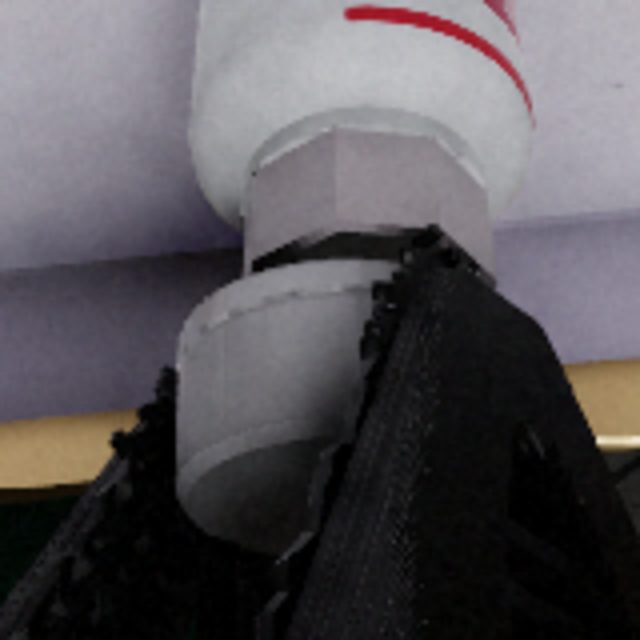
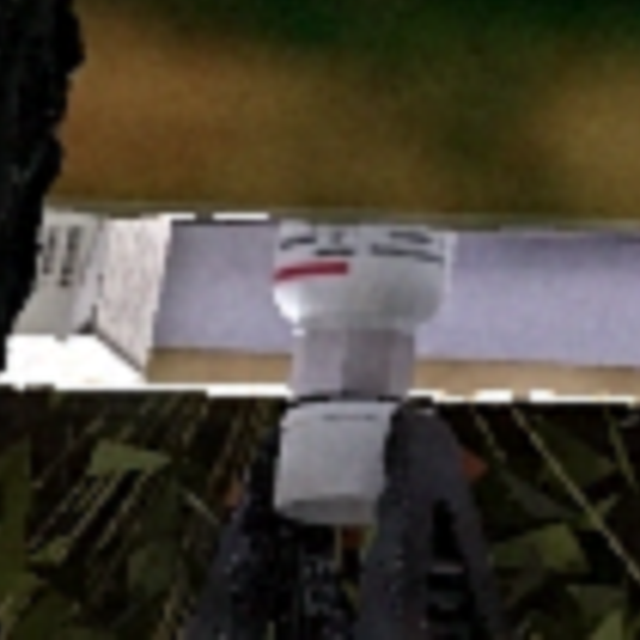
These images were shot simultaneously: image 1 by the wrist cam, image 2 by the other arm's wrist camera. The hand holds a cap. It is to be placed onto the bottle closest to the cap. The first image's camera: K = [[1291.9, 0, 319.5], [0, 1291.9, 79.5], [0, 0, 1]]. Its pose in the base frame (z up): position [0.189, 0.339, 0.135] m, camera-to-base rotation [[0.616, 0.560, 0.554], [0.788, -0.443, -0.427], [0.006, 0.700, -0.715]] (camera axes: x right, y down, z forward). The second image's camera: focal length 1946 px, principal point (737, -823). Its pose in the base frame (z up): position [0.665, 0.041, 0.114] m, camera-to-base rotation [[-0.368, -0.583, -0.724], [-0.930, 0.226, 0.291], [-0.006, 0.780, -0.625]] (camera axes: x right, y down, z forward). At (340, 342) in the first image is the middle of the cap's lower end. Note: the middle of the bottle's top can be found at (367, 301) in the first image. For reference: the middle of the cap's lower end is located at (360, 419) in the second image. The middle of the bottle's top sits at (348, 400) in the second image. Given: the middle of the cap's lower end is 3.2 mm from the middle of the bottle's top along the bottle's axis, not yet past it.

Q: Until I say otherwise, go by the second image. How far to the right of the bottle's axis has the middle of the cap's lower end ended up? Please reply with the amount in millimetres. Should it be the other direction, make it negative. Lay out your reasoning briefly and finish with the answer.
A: Leading end at (360, 419), bottle at (348, 400)
Gap along the axis ≈ 3.2 mm
Pushed straight on, it lands at (362, 400)
Its miss has a component of 14.1 px to the right
Scale that way ≈ 5.07 px/mm
Offset = 14.1 / 5.07 = 2.8 mm
Answer: 2.8
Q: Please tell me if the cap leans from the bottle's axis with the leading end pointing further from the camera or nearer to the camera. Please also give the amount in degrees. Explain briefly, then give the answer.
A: If it were straight, the cap would be seen about 84° from end-on
It's seen about 78° from end-on
Its back end leans 84 - 78 = 6° nearer to the camera, so its leading end points further from the camera
Answer: 6 degrees further
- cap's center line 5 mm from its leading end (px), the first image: (342, 392)
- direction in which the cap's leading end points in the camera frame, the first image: [-0.02, -0.77, 0.64]
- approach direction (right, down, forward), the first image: [-0.01, -0.70, 0.71]
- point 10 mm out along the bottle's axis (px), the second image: (341, 460)
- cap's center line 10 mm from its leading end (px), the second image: (353, 478)
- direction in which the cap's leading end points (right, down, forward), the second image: [-0.01, -0.71, 0.70]
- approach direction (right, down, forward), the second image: [0.01, -0.78, 0.63]
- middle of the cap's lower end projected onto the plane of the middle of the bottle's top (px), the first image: (340, 313)
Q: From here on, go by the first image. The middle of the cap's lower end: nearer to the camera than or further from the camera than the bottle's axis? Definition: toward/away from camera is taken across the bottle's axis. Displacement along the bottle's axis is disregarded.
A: further
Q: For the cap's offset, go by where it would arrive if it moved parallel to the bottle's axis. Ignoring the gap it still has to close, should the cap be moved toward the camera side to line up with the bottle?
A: Yes
